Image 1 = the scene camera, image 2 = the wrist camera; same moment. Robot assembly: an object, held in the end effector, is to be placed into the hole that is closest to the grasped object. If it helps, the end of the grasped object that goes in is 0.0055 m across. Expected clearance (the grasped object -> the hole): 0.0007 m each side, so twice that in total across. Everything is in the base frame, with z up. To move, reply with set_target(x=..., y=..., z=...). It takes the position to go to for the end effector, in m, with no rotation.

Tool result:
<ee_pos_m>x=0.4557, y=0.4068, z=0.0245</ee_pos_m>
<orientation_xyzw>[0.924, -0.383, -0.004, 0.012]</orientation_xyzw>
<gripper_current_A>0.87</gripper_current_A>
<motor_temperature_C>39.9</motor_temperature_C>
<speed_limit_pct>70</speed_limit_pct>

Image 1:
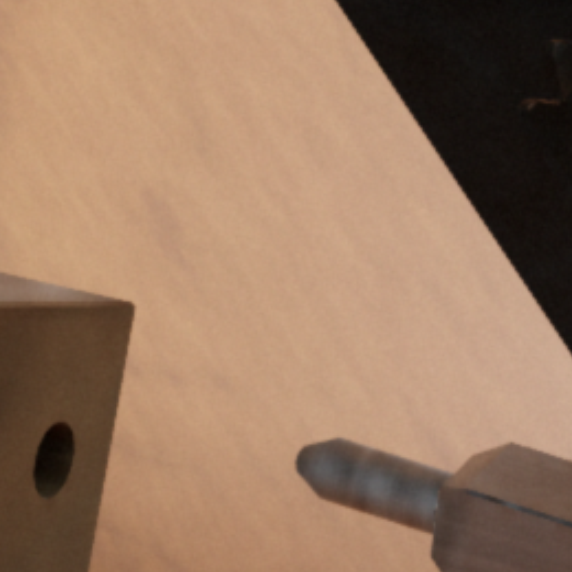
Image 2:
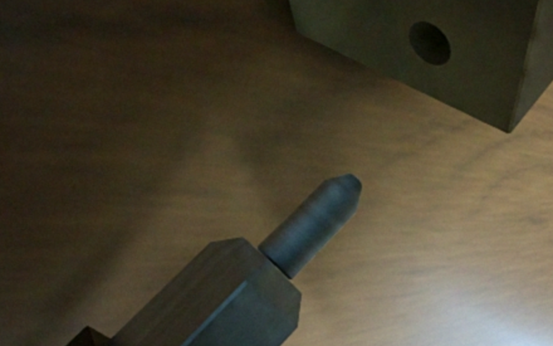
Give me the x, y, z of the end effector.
x=0.4557, y=0.4068, z=0.0245
